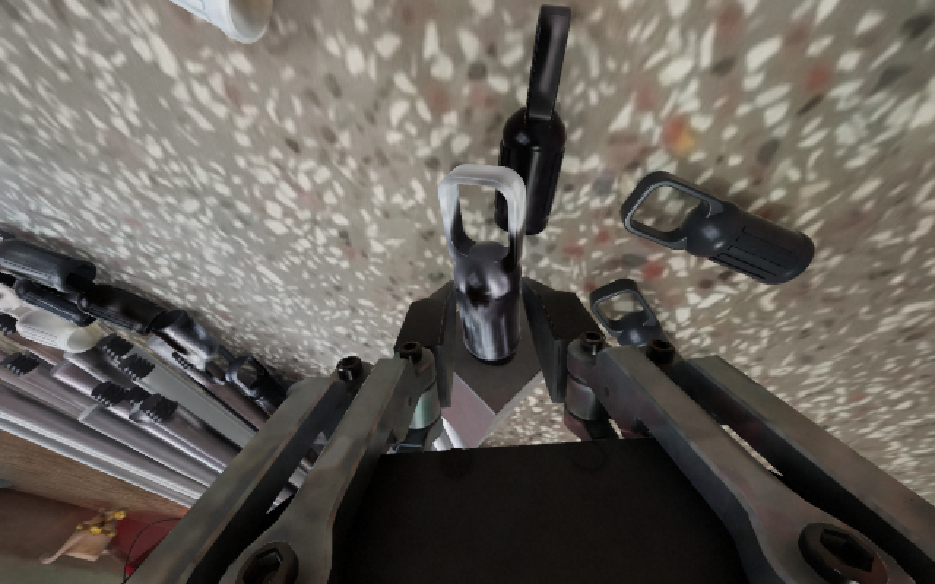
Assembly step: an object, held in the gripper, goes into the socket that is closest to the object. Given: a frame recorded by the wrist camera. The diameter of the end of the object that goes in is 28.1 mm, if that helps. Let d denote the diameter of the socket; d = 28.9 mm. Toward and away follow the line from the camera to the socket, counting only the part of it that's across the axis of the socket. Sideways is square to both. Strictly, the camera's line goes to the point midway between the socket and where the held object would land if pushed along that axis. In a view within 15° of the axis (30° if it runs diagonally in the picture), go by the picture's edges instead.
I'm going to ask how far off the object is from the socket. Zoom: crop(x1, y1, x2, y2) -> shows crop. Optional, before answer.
crop(360, 60, 680, 380)
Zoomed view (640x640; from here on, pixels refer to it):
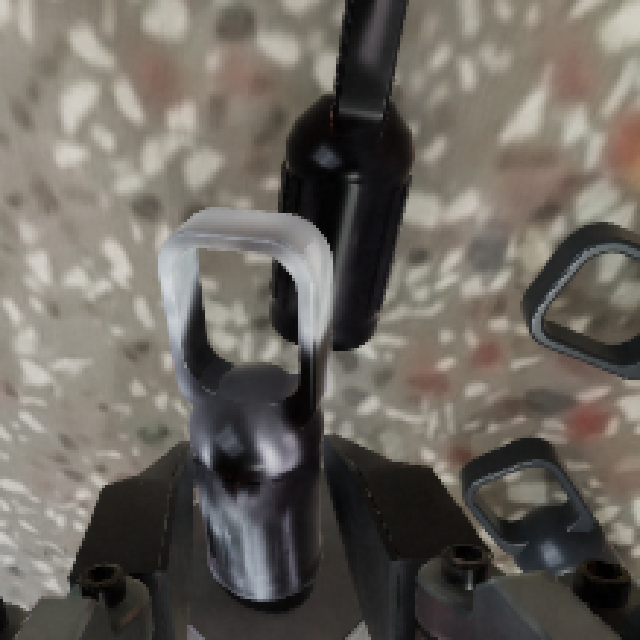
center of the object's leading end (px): (265, 555)
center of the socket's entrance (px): (264, 565)
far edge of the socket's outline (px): (279, 529)
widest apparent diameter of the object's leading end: 114 px
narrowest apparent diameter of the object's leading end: 88 px
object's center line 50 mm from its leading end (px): (254, 385)
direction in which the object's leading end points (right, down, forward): [0.09, 0.74, 0.67]
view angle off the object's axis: 40.0°
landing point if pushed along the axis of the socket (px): (251, 587)
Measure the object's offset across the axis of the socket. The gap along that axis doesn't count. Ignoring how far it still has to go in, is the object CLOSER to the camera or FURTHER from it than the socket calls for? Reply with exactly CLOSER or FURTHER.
CLOSER
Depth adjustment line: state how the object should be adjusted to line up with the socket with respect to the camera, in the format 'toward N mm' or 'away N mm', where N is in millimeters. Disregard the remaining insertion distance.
away 8.3 mm
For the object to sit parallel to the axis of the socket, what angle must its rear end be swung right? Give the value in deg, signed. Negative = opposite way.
17.1
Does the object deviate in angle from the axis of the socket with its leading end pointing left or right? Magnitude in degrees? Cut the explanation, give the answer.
right, 17.1°
